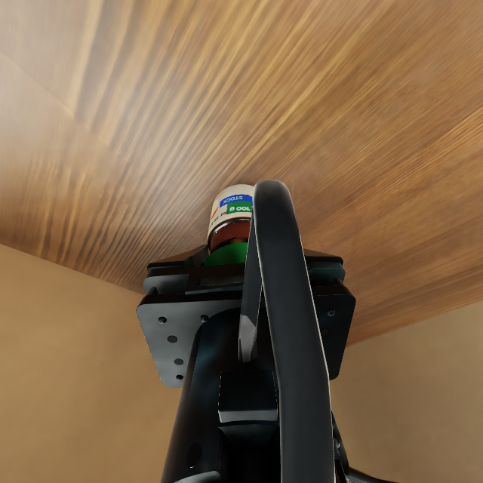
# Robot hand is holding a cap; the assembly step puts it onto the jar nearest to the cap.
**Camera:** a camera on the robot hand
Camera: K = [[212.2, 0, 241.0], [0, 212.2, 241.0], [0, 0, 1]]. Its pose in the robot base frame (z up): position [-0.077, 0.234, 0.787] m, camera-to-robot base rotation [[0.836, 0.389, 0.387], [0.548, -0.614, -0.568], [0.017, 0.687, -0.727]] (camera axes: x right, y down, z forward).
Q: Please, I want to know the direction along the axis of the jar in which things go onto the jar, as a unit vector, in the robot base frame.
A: [0.00, 0.00, -1.00]
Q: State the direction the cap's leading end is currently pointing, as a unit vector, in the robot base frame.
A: [-0.03, 0.04, -1.00]
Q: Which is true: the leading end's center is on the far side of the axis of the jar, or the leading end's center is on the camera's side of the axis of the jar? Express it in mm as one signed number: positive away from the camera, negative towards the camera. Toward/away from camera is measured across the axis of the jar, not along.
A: -0.5
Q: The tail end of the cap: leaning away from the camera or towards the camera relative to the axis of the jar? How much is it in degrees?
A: Away, 3 degrees
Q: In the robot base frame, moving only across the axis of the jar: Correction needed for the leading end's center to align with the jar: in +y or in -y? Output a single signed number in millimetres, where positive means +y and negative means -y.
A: -0.9
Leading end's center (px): (244, 269)
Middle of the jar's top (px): (242, 261)
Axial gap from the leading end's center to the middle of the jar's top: 9.5 mm
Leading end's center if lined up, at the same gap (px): (243, 270)
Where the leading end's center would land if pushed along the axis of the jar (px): (243, 261)
